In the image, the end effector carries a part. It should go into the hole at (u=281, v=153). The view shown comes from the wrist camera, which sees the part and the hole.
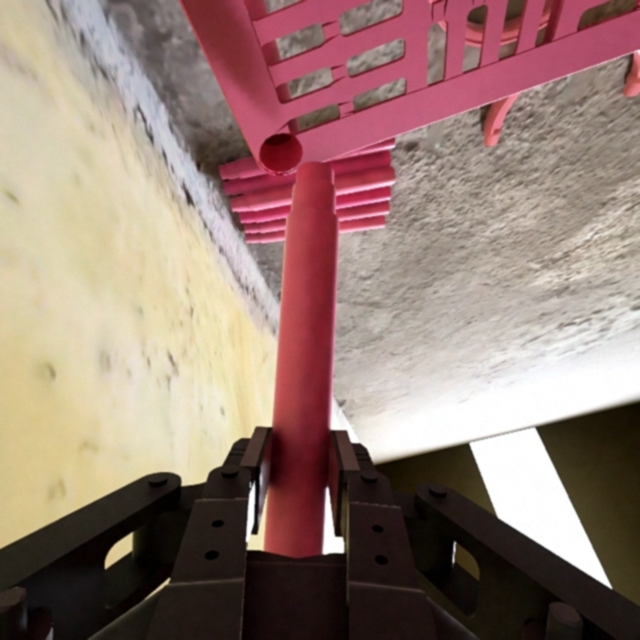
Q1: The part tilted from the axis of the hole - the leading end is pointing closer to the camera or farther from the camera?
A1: closer

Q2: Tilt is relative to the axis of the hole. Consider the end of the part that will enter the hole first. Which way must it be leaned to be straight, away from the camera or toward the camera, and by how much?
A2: Away from the camera, 16°

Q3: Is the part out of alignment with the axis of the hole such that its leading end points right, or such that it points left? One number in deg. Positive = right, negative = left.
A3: 16

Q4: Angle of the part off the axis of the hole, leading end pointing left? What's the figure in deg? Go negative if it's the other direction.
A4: -16

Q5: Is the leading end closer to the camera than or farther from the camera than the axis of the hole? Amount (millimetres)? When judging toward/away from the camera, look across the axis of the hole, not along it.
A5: 5 mm farther

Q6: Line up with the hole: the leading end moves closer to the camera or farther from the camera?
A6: closer
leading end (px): [315, 172]
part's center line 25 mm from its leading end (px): [312, 221]
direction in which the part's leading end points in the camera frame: [0.05, -0.98, 0.20]

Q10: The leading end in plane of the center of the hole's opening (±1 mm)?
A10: no
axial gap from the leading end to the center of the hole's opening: 14 mm
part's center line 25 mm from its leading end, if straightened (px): [325, 209]
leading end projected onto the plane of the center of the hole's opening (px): [310, 154]
